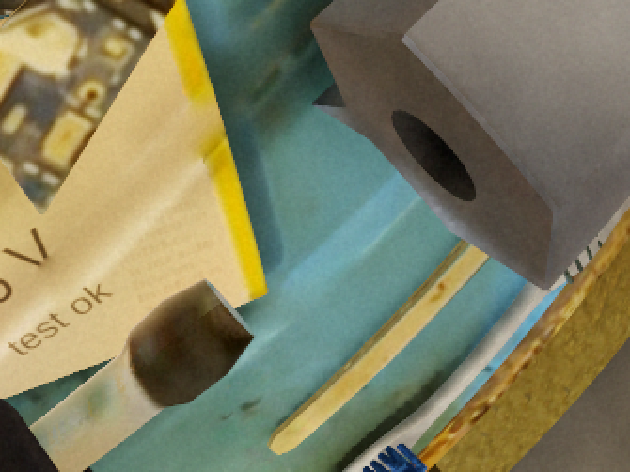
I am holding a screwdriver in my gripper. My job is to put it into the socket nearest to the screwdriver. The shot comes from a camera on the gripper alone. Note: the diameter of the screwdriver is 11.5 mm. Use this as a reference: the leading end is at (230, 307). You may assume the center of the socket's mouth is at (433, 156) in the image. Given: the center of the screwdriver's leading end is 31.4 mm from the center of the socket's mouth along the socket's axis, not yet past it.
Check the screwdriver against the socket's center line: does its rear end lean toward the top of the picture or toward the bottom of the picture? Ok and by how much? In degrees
0°

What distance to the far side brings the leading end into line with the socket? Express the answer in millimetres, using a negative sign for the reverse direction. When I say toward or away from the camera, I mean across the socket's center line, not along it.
6.3

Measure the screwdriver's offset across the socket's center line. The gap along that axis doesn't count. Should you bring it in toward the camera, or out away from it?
Out away from it

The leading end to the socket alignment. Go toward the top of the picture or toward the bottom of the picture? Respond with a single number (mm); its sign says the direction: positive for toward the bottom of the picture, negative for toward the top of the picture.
3.3
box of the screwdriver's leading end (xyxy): [202, 276, 256, 338]
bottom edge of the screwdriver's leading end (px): (257, 339)
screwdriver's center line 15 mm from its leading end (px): (132, 389)
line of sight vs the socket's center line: 73°
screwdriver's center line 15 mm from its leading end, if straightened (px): (132, 388)
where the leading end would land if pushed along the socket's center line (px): (425, 125)
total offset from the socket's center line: 7.1 mm
